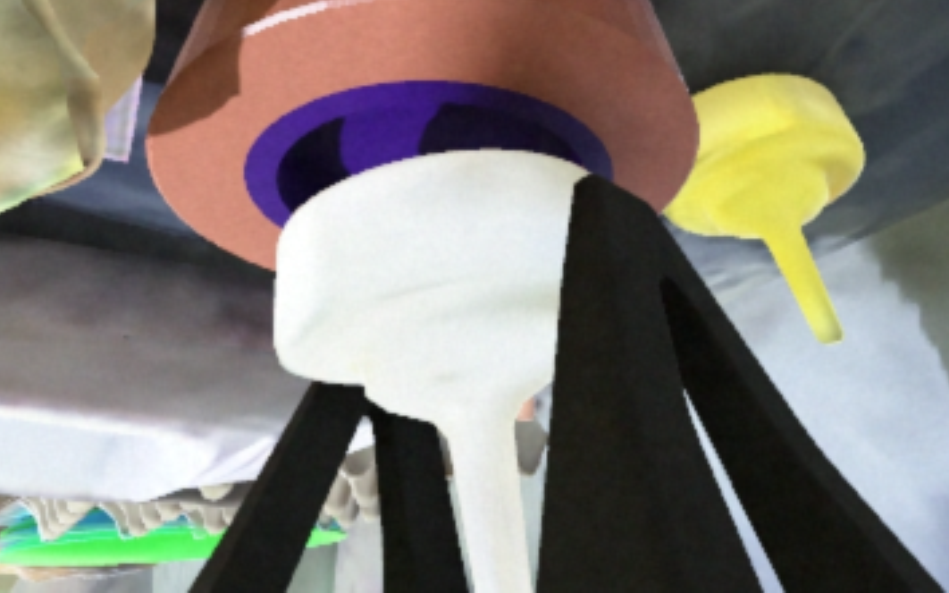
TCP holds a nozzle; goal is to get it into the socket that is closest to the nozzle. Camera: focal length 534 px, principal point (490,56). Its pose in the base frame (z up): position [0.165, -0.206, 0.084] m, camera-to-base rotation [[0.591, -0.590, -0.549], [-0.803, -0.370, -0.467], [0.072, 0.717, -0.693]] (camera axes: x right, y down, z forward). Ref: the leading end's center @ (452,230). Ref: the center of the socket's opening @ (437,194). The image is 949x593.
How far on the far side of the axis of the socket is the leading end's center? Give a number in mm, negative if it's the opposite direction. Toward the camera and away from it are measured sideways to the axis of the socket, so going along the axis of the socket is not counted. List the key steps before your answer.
Leading end at (452,230), socket at (437,194)
Gap along the axis ≈ 9.5 mm
Pushed straight in, it lands at (451,182)
Its miss has a component of 12.0 px closer to the camera
Scale that way ≈ 2.76 px/mm
Offset = 12.0 / 2.76 = 4.3 mm
Answer: -4.3

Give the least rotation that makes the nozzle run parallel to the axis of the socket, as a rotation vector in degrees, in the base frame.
[-7, -1, 0]

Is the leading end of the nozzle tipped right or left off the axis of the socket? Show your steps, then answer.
Leading end at (452,230)
30 mm back along its center line: (483,439)
If it were straight, that would be at (458,440)
The difference has a component of 25.8 px right
At about 7.35 px/mm, that's 25.8 / 7.35 = 3.5 mm
Its back end leans asin(3.5 / 30) = 7° that way, so its leading end points left
Answer: left

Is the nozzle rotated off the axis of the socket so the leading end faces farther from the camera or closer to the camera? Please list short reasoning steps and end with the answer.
If it were straight, the nozzle would be seen about 64° from end-on
It's seen about 68° from end-on
Its back end leans 68 - 64 = 4° farther from the camera, so its leading end points closer to the camera
Answer: closer

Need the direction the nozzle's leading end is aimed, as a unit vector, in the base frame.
[-0.01, 0.13, -0.99]

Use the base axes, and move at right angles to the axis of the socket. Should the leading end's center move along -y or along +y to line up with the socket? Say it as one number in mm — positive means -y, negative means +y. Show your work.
Move right ≈ -2.7 mm, along [0.55, -0.84, 0.00]
Move farther from the camera ≈ 4.4 mm, along [-0.84, -0.55, 0.00]
y: -2.7 × -0.84 + 4.4 × -0.55 = -0.2 mm
Answer: 0.2

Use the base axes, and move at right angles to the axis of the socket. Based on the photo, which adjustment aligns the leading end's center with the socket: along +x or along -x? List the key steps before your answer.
Move right ≈ -2.7 mm, along [0.55, -0.84, 0.00]
Move farther from the camera ≈ 4.4 mm, along [-0.84, -0.55, 0.00]
x: -2.7 × 0.55 + 4.4 × -0.84 = -5.2 mm
Answer: -x

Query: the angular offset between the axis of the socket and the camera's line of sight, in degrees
60°

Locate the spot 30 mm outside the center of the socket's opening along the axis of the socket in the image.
(437,371)

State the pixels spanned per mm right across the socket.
5.3
